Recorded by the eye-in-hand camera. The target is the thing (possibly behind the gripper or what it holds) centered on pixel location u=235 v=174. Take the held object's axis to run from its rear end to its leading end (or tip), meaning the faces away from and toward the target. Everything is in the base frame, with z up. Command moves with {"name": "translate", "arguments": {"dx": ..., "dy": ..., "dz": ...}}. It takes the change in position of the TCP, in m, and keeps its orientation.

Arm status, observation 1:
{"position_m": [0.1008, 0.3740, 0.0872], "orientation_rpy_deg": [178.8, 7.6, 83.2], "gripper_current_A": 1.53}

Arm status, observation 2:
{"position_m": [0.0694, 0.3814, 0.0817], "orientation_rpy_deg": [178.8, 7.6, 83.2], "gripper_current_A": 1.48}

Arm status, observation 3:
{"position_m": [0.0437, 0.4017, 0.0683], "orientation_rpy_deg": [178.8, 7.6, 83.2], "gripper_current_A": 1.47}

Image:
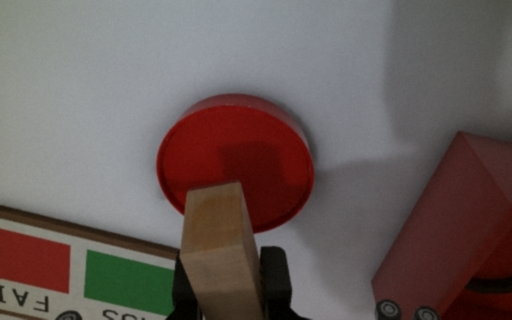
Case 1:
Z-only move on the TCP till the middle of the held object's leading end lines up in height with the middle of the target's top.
{"name": "translate", "arguments": {"dx": 0.0000, "dy": 0.0000, "dz": -0.0279}}
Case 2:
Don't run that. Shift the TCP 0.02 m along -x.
{"name": "translate", "arguments": {"dx": -0.0200, "dy": 0.0000, "dz": 0.0000}}
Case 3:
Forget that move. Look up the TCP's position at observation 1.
[0.1008, 0.3740, 0.0872]
